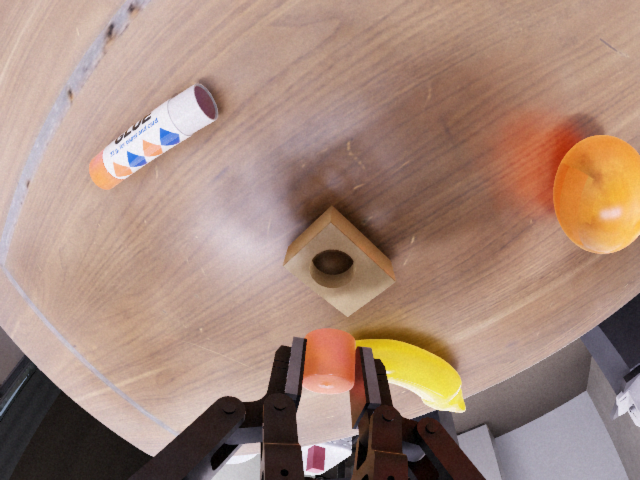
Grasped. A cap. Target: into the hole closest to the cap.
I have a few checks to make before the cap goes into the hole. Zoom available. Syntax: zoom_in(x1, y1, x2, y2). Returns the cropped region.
zoom_in(220, 180, 460, 420)
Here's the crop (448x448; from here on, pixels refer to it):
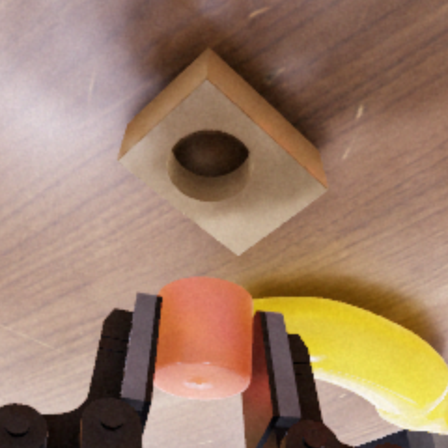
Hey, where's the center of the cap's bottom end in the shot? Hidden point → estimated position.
(204, 302)
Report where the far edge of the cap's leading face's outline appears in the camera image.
(203, 325)
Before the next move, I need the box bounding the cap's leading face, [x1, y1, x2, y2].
[156, 276, 253, 325]
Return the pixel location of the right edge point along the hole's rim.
(252, 168)
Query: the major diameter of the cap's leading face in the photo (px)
97
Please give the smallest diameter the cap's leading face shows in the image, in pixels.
49
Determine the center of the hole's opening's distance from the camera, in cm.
18.6 cm
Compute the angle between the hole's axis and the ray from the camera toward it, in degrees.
33.3
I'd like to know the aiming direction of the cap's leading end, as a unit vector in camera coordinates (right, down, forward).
[0.08, -0.64, 0.76]
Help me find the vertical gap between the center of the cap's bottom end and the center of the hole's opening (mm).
44.2
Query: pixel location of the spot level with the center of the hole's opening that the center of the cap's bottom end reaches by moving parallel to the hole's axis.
(209, 208)
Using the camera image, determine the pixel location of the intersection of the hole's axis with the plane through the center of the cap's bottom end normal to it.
(205, 259)
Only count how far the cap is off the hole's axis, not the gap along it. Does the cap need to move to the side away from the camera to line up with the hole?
No
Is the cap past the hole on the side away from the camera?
Yes
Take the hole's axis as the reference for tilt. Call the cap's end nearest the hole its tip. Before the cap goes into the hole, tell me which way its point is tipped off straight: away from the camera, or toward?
Toward
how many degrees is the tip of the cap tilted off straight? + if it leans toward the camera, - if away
+12.2°
